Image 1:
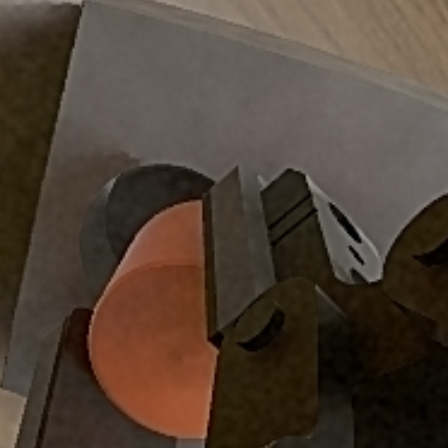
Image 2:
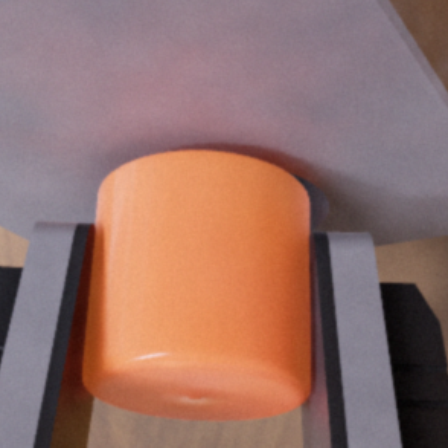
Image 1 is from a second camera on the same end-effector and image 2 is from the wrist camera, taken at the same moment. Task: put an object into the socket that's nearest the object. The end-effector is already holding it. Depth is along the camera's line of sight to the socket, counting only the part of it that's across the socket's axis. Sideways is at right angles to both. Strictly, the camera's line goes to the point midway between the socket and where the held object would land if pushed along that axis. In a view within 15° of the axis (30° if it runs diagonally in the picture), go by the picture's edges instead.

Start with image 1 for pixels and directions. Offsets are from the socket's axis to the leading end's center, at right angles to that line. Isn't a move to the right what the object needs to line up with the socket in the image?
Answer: No

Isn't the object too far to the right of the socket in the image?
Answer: Yes

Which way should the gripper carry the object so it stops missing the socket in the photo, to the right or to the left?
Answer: It should carry it to the left.

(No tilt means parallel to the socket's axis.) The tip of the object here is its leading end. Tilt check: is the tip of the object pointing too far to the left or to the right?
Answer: left

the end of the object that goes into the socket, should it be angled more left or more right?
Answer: right

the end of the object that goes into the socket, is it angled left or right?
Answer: left
